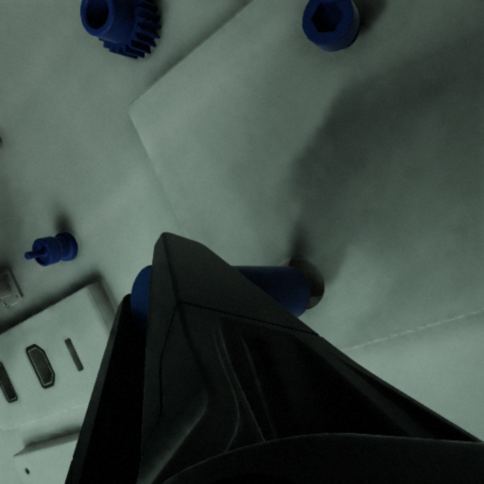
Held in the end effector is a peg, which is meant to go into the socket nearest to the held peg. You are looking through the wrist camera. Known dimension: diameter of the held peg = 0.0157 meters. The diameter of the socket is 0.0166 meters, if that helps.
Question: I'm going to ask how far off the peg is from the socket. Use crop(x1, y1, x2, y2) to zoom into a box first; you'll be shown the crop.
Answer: crop(240, 240, 360, 360)
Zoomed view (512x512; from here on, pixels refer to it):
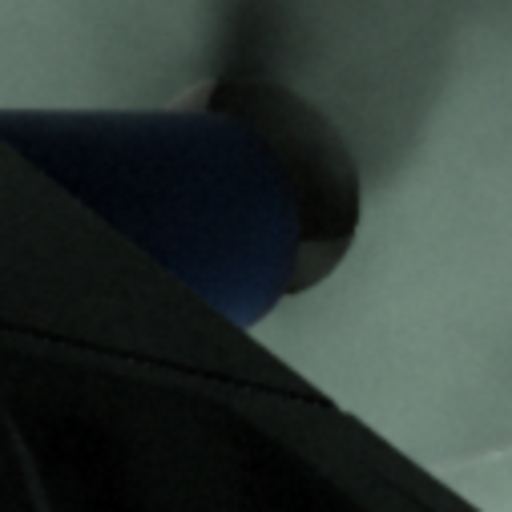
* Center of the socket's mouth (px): (246, 188)
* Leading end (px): (208, 223)
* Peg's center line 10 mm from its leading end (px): (117, 229)
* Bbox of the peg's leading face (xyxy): [122, 111, 303, 337]
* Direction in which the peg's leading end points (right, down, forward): [0.68, 0.05, 0.73]
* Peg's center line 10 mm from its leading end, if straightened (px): (155, 269)
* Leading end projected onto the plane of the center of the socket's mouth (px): (246, 191)
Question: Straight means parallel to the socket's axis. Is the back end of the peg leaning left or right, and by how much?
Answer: Left, 17°
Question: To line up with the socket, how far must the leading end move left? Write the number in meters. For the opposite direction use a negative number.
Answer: 0.0000
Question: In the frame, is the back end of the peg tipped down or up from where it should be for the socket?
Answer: up
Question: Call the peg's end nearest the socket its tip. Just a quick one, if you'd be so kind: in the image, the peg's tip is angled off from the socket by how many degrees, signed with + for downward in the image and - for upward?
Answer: +12°
